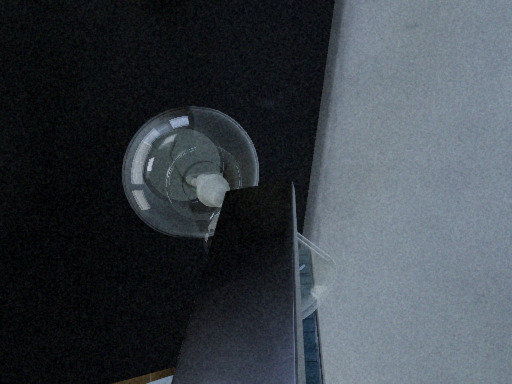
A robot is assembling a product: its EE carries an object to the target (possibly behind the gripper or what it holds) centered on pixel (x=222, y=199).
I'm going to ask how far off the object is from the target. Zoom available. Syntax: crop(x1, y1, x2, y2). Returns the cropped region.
crop(190, 170, 330, 310)
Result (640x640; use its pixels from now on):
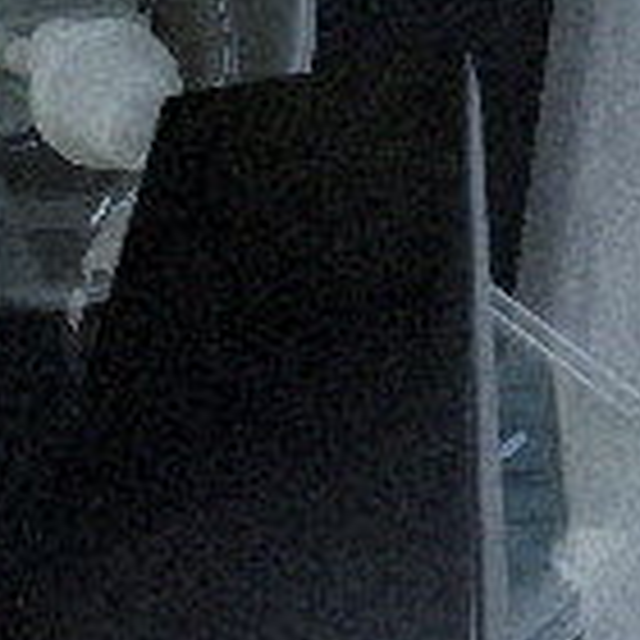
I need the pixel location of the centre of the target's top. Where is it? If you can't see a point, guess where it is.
(150, 132)
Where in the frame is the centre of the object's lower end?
(233, 261)
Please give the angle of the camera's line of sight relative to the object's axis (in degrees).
47°
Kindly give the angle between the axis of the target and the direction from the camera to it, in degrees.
23°
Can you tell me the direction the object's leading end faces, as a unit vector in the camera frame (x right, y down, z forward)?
[-0.57, -0.40, 0.71]
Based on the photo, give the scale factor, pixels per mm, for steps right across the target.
9.0
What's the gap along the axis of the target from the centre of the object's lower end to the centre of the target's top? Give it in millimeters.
26.8 mm
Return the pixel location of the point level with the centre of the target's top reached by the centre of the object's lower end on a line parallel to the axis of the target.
(145, 173)
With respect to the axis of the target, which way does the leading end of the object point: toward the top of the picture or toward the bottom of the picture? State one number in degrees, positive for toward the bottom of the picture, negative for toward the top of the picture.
-11
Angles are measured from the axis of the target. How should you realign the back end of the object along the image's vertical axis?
Tilt it up
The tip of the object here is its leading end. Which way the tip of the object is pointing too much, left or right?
It points too much to the left.
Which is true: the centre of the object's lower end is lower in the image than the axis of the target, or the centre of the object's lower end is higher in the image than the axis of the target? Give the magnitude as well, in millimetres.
lower, 4.6 mm
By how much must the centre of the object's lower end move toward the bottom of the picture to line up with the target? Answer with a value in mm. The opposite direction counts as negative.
-4.6
